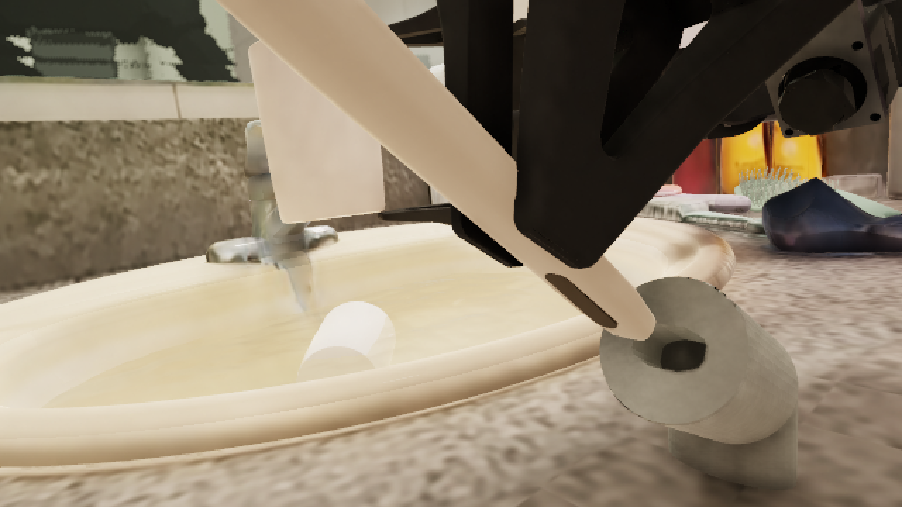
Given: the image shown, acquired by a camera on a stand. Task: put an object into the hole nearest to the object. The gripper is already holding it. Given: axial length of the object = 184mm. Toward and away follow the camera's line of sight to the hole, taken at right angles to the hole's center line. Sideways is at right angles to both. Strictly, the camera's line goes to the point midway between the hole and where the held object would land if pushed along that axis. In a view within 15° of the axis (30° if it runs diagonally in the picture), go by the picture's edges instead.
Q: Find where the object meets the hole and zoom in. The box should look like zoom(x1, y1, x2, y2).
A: zoom(580, 220, 770, 410)
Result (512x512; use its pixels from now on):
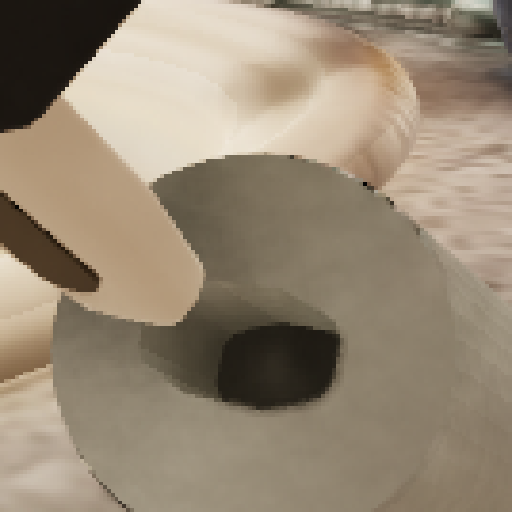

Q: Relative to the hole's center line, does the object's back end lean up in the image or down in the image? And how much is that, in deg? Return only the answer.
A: Up, 10°

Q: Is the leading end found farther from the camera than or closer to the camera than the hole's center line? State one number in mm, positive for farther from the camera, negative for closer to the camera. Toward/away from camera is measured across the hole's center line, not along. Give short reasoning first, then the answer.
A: Leading end at (161, 304), hole at (235, 343)
Gap along the axis ≈ 7.1 mm
Pushed straight in, it lands at (203, 327)
Its miss has a component of 35.5 px farther from the camera
Scale that way ≈ 14.14 px/mm
Offset = 35.5 / 14.14 = 2.5 mm
Answer: +2.5

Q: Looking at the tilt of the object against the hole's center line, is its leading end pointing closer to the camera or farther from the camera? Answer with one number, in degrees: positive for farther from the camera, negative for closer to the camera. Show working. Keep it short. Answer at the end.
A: Leading end at (161, 304)
10 mm back along its center line: (82, 231)
If it were straight, that would be at (93, 267)
The difference has a component of 30.1 px farther from the camera
At about 14.38 px/mm, that's 30.1 / 14.38 = 2.1 mm
Its back end leans asin(2.1 / 10) = 12° that way, so its leading end points closer to the camera
Answer: -12
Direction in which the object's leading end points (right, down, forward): [0.68, 0.54, 0.50]
